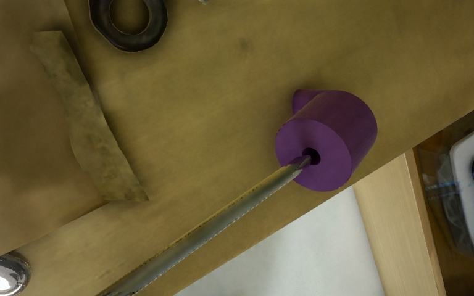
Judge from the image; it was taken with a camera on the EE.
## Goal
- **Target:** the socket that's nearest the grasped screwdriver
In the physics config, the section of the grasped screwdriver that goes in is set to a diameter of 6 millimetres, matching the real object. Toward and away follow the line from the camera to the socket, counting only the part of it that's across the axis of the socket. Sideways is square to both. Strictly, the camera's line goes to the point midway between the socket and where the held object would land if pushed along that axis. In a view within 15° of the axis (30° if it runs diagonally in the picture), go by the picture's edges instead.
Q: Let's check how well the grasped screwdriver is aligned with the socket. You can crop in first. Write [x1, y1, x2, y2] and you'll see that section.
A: [250, 120, 350, 220]
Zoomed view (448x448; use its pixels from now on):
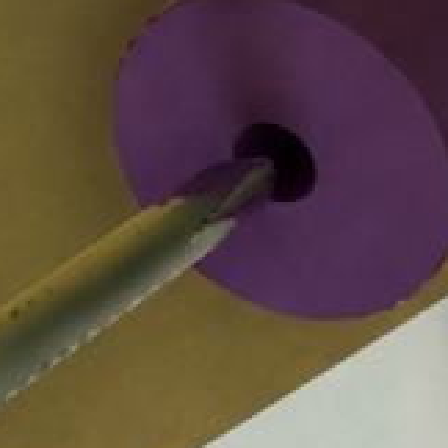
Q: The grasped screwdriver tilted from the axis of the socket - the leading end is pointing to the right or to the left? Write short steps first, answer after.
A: Leading end at (266, 167)
30 mm back along its center line: (45, 324)
If it were straight, that would be at (97, 353)
The difference has a component of 58.5 px to the left
At about 12.78 px/mm, that's 58.5 / 12.78 = 4.6 mm
Its tail end leans asin(4.6 / 30) = 9° that way, so its leading end points to the right
=> Right
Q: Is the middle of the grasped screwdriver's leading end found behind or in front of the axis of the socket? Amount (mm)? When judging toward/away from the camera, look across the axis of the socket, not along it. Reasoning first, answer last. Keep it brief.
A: Leading end at (266, 167), socket at (274, 163)
Gap along the axis ≈ 1.5 mm
Pushed straight in, it lands at (274, 159)
Its miss has a component of 3.2 px toward the viewer
Scale that way ≈ 8.47 px/mm
Offset = 3.2 / 8.47 = 0.4 mm
=> In front, 0.4 mm
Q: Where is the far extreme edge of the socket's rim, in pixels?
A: (250, 188)
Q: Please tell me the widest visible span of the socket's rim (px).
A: 93 px
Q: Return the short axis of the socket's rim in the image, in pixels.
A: 70 px
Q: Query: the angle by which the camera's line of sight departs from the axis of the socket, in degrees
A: 41 degrees
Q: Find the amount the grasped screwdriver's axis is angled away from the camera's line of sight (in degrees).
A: 46 degrees
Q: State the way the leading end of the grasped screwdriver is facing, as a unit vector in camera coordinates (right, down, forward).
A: [0.70, -0.40, 0.59]
